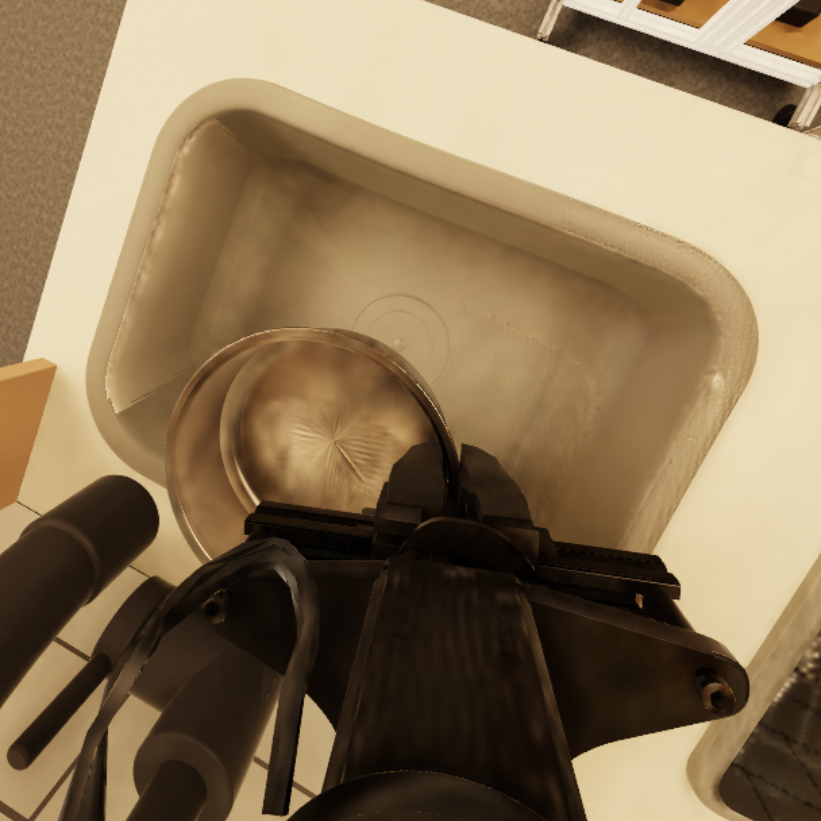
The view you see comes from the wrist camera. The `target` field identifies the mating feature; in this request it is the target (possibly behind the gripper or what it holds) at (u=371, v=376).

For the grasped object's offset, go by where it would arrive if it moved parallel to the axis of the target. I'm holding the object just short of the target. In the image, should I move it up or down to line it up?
up
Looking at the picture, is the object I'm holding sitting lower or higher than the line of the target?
lower
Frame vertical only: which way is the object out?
Toward the bottom
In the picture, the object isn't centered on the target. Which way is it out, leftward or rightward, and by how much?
Leftward, 13 mm
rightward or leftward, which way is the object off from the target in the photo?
leftward
